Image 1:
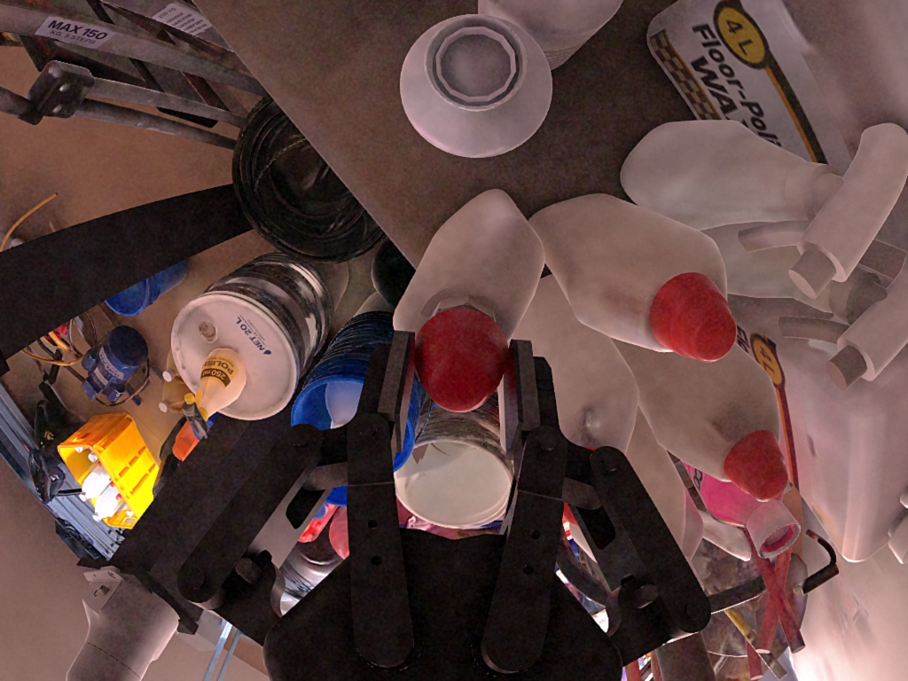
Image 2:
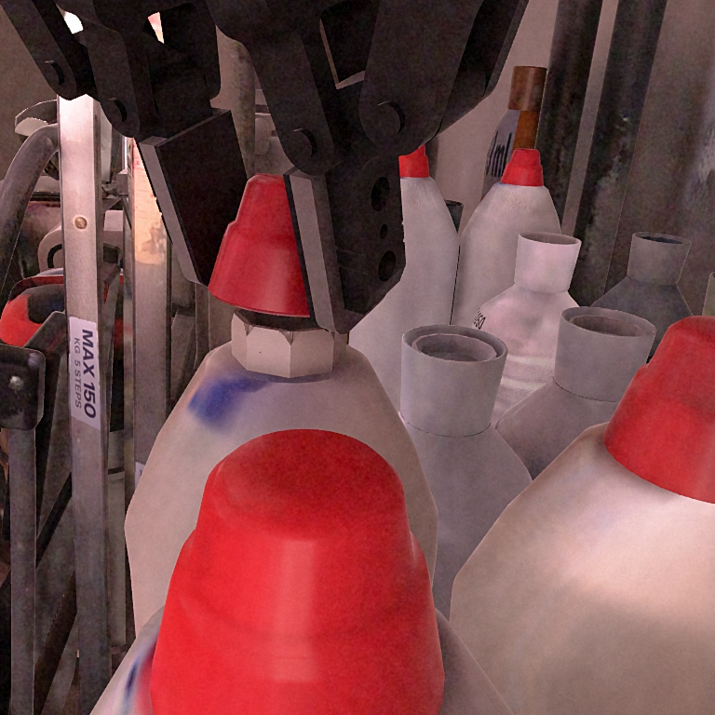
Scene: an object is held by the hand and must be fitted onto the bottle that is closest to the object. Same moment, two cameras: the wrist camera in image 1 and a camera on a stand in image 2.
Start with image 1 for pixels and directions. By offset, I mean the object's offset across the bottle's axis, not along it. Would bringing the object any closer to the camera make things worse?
No

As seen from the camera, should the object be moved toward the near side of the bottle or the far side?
near

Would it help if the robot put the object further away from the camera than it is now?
No

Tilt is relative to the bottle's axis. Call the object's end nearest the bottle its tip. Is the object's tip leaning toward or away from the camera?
It's leaning away from the camera.

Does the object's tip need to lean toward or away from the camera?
It needs to lean toward the camera.

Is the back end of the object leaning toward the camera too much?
Yes
